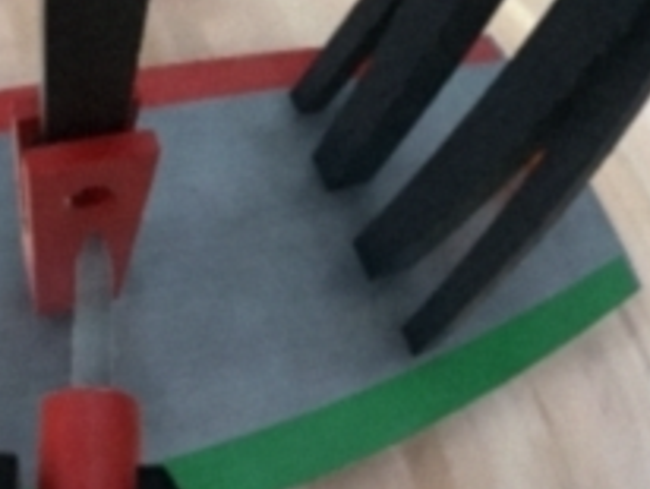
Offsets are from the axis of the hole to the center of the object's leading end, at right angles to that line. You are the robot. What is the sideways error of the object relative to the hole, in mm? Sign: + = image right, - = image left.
-1.1 mm
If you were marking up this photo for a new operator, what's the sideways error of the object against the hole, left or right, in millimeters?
Left, 1.1 mm
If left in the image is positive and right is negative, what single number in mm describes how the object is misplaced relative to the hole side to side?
+1.1 mm
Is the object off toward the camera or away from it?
away
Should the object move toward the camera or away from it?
toward
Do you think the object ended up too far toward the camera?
No
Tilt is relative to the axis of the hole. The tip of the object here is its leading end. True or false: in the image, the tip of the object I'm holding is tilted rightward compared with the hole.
True
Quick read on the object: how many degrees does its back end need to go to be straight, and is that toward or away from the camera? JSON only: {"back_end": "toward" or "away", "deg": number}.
{"back_end": "away", "deg": 16.5}
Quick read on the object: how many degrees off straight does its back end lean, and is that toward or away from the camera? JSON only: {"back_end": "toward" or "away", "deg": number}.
{"back_end": "toward", "deg": 16.5}
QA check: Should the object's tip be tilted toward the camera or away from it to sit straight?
The tip should be tilted 16.5° toward the camera.
